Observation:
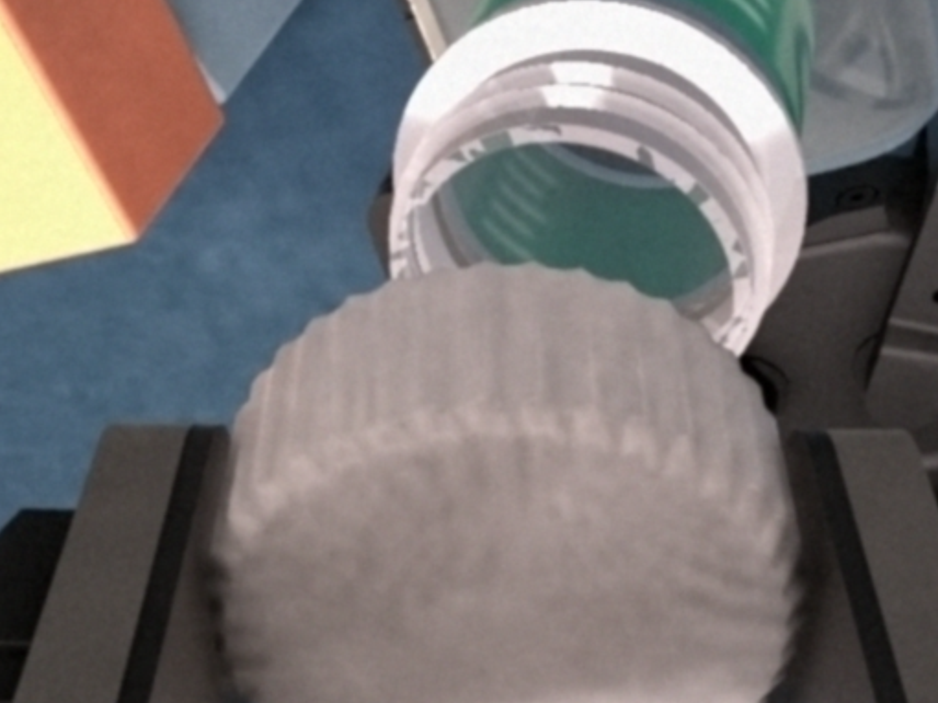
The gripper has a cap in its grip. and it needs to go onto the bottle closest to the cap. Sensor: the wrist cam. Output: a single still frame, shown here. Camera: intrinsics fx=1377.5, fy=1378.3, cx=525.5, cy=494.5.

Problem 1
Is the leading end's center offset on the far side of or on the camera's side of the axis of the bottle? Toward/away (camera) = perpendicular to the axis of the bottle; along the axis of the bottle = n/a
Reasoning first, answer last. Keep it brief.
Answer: Leading end at [505, 488], bottle at [567, 293]
Gap along the axis ≈ 26.9 mm
Pushed straight on, it lands at [571, 268]
Its miss has a component of 25.5 px towards the camera
Scale that way ≈ 10.13 px/mm
Offset = 25.5 / 10.13 = 2.5 mm
So: Camera's side
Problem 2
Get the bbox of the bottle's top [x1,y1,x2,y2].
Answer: [390, 125, 752, 433]
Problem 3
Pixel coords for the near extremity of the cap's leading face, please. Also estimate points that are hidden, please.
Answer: [570, 261]
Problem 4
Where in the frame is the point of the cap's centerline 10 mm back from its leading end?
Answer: [505, 598]
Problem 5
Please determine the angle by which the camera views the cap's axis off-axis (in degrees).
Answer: 43°
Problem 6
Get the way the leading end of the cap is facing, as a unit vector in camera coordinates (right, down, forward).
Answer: [-0.01, -0.68, 0.73]
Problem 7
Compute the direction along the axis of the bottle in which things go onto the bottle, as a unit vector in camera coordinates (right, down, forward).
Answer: [0.19, -0.67, 0.72]
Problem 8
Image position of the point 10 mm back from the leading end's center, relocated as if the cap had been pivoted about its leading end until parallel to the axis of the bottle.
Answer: [473, 595]
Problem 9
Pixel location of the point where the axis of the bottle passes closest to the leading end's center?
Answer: [501, 515]
